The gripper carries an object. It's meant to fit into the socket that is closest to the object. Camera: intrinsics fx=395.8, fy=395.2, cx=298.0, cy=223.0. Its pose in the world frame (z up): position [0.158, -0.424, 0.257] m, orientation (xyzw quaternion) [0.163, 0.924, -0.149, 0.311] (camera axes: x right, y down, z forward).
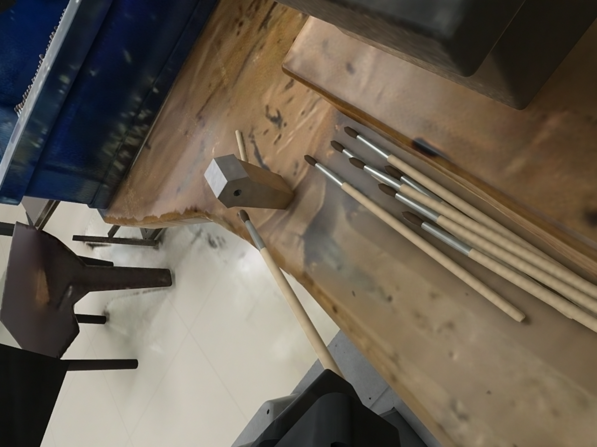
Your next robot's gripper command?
Swing the object's tail end 15 deg away from the viewer, pivoting on its leading end. Move the object 4.7 mm to the right. Then push it straight in.

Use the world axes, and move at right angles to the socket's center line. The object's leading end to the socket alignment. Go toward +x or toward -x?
-x

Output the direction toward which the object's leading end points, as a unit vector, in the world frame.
[0.49, -0.84, -0.23]

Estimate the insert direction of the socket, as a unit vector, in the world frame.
[0.38, -0.93, 0.00]

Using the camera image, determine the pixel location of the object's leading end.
x=240, y=209

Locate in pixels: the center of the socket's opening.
x=237, y=192

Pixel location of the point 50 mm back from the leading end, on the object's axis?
x=262, y=248

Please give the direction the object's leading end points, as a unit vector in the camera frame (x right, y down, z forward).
[-0.40, -0.53, 0.75]

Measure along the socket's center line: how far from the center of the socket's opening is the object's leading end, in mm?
15.8 mm

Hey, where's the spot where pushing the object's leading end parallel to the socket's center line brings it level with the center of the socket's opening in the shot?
x=232, y=196

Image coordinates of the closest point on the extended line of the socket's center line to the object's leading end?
x=245, y=206

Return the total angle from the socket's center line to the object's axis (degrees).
15 deg
